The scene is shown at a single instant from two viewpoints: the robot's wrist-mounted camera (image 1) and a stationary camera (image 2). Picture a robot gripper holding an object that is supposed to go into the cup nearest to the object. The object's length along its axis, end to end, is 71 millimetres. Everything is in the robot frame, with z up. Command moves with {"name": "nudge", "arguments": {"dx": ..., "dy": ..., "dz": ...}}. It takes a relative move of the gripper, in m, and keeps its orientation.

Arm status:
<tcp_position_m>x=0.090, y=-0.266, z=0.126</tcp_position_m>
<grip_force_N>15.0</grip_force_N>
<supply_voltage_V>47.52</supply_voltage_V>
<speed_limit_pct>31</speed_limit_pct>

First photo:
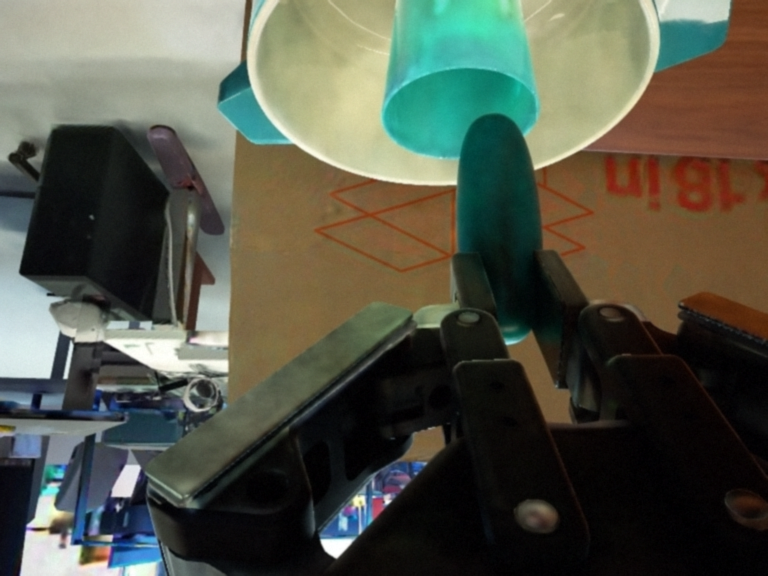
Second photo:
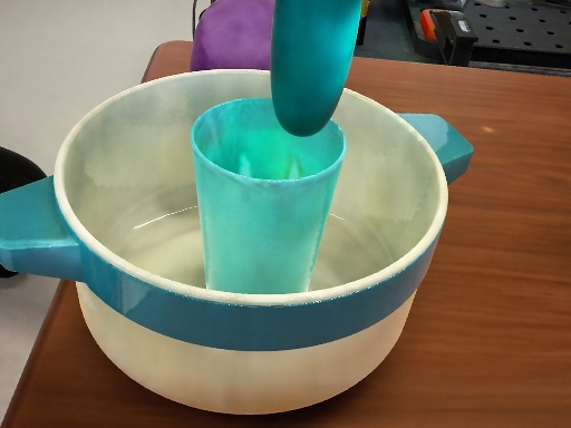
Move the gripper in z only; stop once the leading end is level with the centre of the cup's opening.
{"name": "nudge", "arguments": {"dx": 0.000, "dy": 0.000, "dz": -0.001}}
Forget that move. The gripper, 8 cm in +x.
{"name": "nudge", "arguments": {"dx": 0.080, "dy": 0.000, "dz": 0.000}}
